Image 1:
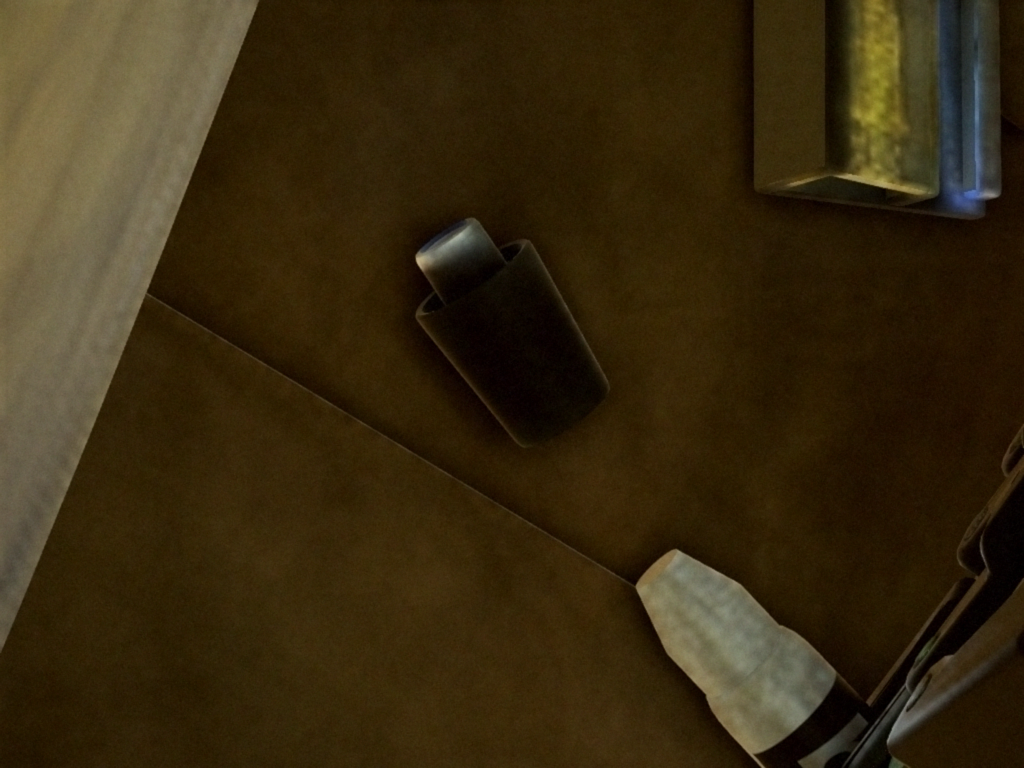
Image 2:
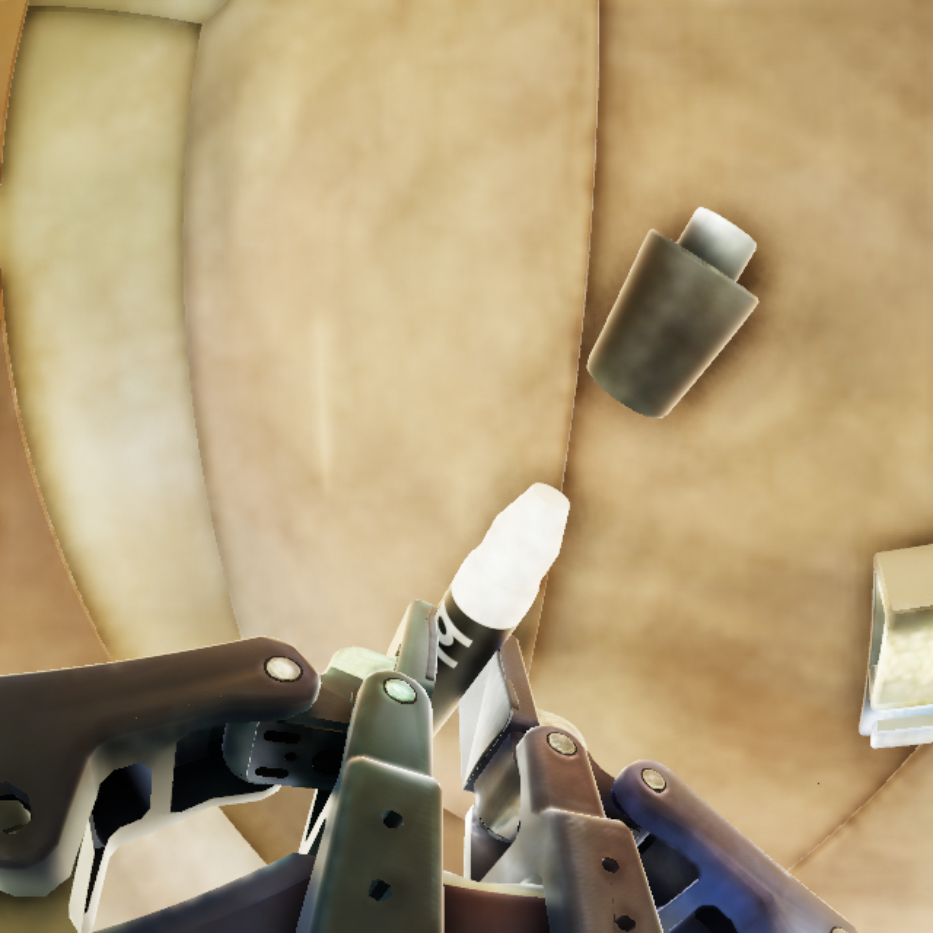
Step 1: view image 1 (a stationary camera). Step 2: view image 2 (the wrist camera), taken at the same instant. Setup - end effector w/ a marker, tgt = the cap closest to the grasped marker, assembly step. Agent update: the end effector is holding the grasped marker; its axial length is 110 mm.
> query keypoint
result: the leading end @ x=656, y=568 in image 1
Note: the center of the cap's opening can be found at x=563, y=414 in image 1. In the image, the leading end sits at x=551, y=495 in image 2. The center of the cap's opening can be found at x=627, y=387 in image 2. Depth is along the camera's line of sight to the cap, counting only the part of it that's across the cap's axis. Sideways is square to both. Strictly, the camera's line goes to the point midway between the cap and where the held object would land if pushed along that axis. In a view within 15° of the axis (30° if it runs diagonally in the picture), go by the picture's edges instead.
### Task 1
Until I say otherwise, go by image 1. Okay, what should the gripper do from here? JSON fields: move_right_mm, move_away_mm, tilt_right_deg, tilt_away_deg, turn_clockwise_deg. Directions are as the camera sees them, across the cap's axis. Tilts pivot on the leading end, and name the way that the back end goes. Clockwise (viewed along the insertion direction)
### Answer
{"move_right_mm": 1.4, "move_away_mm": -1.3, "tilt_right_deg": -9, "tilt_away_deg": 5, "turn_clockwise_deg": 0}

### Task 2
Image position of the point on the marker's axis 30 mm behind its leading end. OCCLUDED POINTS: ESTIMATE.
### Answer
x=797, y=718

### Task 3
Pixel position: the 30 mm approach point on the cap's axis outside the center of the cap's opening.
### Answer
x=678, y=584

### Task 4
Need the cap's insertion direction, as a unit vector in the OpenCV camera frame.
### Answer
[-0.55, -0.81, -0.22]

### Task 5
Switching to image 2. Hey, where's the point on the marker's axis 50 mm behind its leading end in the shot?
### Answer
x=450, y=656

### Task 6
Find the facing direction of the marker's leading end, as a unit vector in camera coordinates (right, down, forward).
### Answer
[0.40, -0.81, -0.42]

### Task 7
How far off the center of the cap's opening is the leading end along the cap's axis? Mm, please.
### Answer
27 mm

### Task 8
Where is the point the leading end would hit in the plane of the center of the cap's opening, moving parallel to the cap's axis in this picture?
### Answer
x=628, y=383

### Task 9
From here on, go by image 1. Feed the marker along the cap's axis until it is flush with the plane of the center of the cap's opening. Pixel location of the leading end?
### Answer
x=554, y=418
